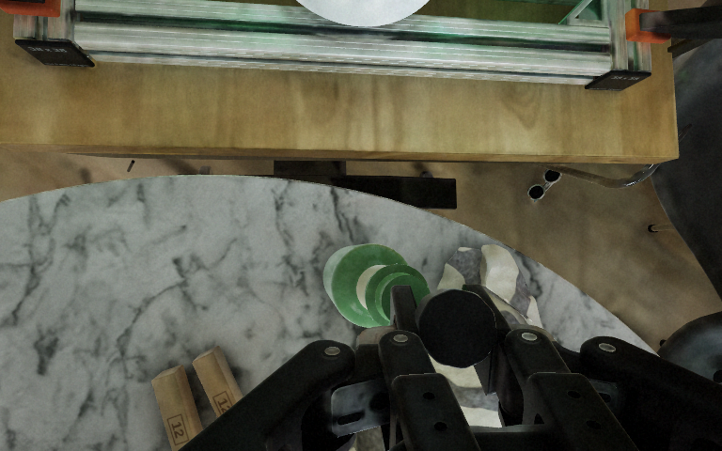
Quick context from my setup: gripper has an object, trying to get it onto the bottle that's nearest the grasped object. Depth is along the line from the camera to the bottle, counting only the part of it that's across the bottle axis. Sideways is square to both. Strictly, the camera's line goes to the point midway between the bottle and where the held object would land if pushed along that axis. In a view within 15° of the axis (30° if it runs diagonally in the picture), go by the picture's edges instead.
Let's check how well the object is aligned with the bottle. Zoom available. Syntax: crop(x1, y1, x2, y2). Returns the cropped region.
crop(330, 200, 500, 370)
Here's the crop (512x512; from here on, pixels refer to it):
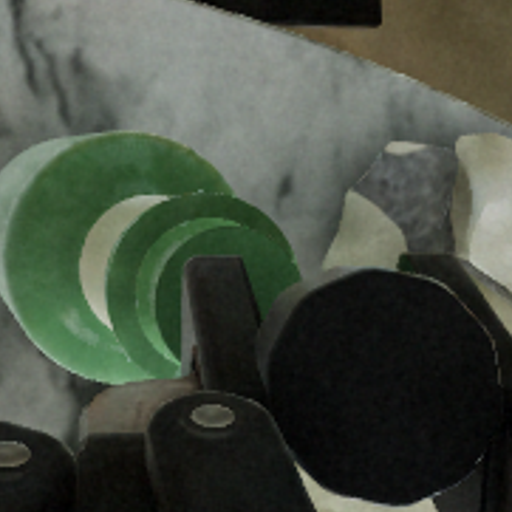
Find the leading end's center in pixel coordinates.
(355, 373)
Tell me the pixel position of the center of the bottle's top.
(231, 303)
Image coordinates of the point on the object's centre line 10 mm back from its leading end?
(374, 383)
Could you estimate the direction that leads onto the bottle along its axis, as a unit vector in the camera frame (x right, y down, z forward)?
[-0.13, 0.06, 0.99]
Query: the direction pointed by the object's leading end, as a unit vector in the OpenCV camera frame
[0.01, 0.11, 0.99]
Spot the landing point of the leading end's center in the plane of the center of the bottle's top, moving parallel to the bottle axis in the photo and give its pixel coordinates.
(273, 333)
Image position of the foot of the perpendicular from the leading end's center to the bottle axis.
(303, 336)
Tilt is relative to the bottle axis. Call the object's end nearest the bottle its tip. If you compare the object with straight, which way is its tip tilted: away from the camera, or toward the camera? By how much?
Away from the camera, 8 degrees
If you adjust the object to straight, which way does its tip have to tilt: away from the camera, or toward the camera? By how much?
Toward the camera, 8 degrees
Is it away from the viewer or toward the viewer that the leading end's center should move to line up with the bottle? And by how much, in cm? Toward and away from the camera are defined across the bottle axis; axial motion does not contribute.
Toward, 0.7 cm
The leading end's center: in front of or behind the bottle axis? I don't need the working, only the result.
Behind
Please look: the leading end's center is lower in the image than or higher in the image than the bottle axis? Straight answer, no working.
Lower
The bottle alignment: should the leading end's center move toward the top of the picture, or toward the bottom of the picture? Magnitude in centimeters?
Up, 0.1 cm
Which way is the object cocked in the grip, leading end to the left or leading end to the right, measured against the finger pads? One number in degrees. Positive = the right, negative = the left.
+1
